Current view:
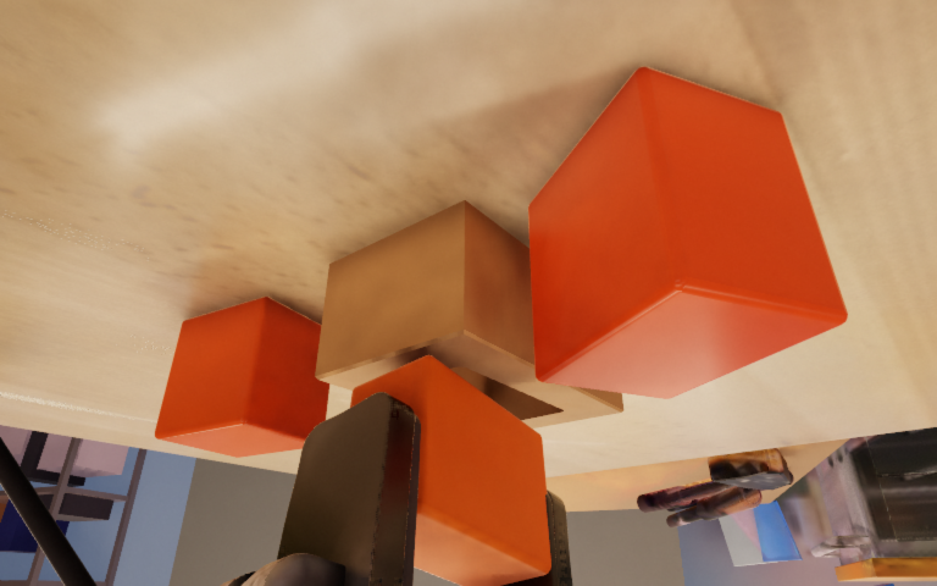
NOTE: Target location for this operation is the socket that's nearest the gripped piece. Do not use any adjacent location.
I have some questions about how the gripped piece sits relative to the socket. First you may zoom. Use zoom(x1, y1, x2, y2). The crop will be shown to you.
zoom(170, 166, 590, 586)
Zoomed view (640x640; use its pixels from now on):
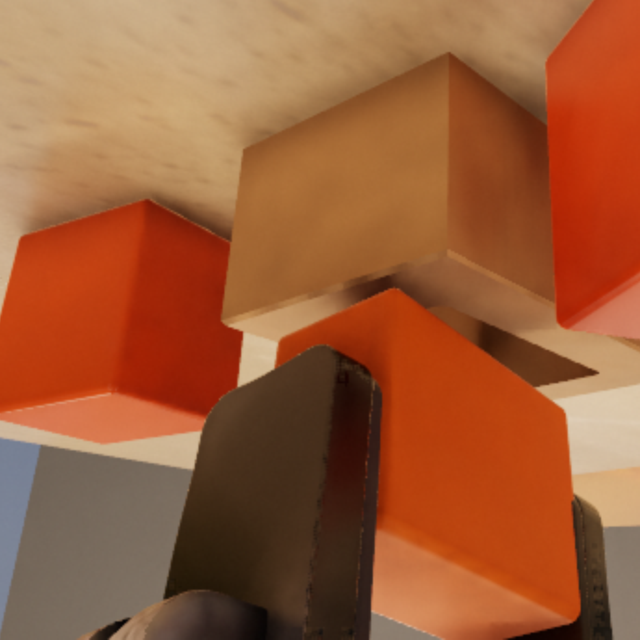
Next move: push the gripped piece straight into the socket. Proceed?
Not yet. Tilt the gripped piece's back end 14.9° farther from the camera, pivoting on its leading end. Shift the gripped piece 5.1 mm right and 17.8 mm farther from the camera. Then slide it straight in.
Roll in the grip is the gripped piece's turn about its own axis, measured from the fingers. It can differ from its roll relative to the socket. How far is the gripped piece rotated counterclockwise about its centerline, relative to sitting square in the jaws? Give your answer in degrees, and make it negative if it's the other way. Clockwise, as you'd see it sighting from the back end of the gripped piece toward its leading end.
-0.7
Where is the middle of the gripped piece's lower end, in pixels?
[431, 374]
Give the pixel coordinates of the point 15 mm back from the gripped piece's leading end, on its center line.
[427, 485]
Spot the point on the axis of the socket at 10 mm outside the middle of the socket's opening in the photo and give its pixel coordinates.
[467, 424]
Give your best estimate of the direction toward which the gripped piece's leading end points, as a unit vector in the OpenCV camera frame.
[0.01, -0.74, 0.67]
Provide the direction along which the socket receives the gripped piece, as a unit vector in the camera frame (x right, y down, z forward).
[0.00, -0.89, 0.46]
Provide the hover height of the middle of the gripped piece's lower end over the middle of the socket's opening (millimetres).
7.6
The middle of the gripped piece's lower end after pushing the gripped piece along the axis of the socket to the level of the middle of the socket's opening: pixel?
[432, 318]
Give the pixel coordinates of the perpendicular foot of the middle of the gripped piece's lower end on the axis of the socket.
[467, 407]
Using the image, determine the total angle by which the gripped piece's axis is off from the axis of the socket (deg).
15.0
